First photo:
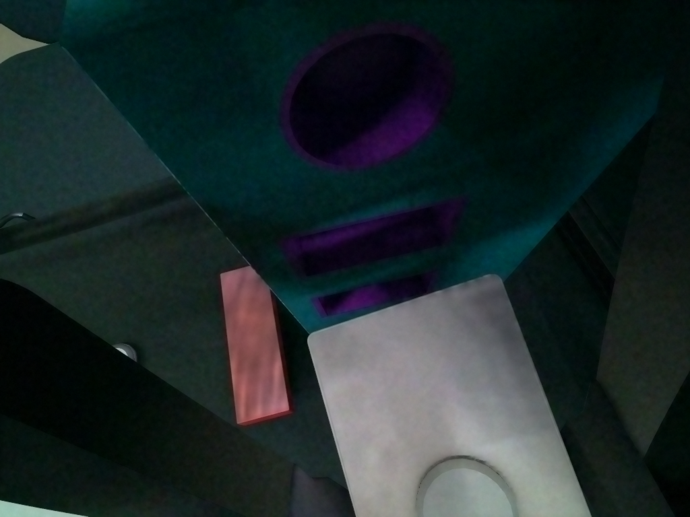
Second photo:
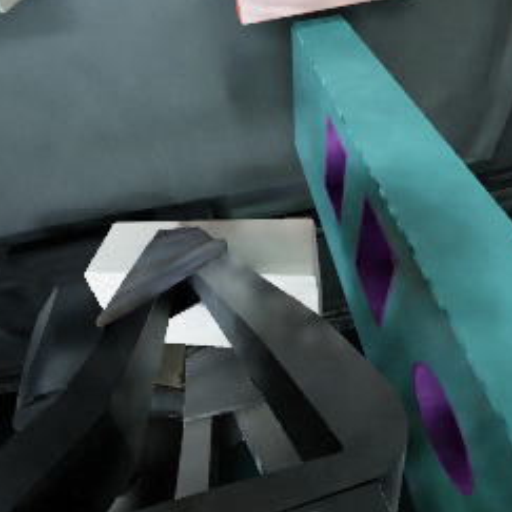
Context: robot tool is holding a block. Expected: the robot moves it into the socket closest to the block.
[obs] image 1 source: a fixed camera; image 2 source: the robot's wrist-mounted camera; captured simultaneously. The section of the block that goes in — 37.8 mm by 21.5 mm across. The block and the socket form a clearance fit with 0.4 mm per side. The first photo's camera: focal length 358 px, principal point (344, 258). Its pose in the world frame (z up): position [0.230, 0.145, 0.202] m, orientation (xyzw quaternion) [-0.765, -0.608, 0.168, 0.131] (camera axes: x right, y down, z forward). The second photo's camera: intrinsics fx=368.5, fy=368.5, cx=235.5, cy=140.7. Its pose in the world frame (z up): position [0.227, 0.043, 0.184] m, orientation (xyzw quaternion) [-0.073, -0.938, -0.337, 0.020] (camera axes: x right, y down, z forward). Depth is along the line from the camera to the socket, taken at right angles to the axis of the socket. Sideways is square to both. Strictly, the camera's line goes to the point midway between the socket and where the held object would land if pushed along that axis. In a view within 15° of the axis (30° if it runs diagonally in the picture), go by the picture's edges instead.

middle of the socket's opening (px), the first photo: (373, 242)
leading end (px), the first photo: (401, 302)
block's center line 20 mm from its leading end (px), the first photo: (430, 397)
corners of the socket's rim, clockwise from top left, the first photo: (286, 240), (459, 200), (443, 245), (306, 276)
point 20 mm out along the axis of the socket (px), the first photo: (395, 320)
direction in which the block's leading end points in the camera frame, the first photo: [-0.27, -0.94, 0.21]
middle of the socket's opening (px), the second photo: (372, 263)
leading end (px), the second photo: (321, 287)
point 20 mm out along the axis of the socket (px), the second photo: (309, 272)
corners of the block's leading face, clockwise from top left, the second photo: (317, 219), (321, 293), (324, 354), (320, 278)
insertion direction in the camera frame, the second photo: [0.99, -0.15, -0.01]
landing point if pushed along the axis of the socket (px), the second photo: (376, 279)
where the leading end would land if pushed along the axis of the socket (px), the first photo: (381, 232)

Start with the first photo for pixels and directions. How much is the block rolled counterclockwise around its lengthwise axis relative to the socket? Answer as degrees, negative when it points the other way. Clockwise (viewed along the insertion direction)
+8

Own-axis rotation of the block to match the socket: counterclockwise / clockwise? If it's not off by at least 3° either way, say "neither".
clockwise

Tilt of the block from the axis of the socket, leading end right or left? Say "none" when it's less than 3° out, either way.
none

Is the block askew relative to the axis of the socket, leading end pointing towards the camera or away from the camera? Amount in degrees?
13° towards

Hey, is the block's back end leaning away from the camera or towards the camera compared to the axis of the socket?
away

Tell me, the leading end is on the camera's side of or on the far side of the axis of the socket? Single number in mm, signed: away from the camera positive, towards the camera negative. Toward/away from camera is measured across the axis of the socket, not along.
-4
